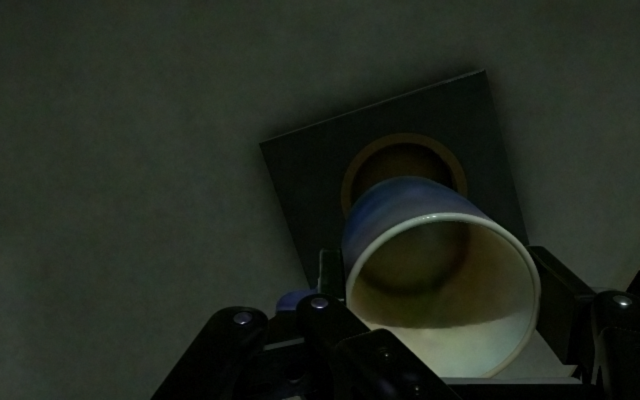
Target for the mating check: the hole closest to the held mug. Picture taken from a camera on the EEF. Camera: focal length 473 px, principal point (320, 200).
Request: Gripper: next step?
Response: Tilt the held mug's back end 2° left and 4° up in the image, pivoting on its leading end. Shift the held mug 8.4 mm right and 4.1 mm up in the image. Then push it straight in.
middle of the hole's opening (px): (403, 196)
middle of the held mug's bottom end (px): (404, 234)
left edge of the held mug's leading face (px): (343, 234)
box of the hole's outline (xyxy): [350, 142, 457, 247]
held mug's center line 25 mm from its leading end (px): (415, 256)
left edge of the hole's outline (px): (350, 195)
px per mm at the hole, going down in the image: 1.7

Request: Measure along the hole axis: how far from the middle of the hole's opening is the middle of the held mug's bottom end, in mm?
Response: Hard to tell from nearly end-on: roughly 51 to 80 mm. A look from the side would settle it.
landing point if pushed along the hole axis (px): (388, 202)
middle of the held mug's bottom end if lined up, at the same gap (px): (424, 225)
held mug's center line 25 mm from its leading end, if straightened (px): (413, 252)
